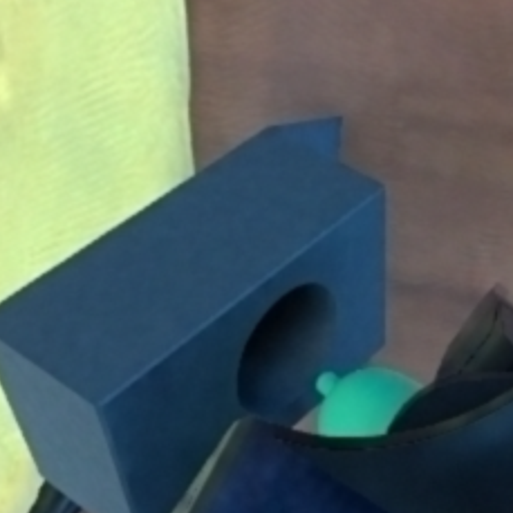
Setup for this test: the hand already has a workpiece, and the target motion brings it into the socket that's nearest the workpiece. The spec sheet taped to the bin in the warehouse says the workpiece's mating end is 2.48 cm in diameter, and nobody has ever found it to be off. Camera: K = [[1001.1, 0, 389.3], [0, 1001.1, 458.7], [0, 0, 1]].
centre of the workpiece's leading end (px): (323, 379)
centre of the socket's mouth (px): (288, 351)
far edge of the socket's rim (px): (319, 369)
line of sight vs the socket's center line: 59.3°
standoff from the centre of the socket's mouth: 0.3 cm
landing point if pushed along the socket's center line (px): (311, 371)
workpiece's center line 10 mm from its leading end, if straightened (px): (363, 403)

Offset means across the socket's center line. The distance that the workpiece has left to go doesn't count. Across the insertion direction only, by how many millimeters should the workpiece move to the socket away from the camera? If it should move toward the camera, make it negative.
-11 mm

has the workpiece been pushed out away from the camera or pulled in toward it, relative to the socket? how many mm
pushed out away from the camera, 11 mm

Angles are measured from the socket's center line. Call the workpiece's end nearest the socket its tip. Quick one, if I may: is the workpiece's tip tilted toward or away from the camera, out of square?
Away

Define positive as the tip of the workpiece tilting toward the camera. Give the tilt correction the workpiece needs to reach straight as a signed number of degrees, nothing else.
9.1

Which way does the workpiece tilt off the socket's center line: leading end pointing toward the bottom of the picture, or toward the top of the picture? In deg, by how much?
up, 8.2°

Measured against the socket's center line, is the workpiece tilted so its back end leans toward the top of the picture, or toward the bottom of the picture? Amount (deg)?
down, 8.2°
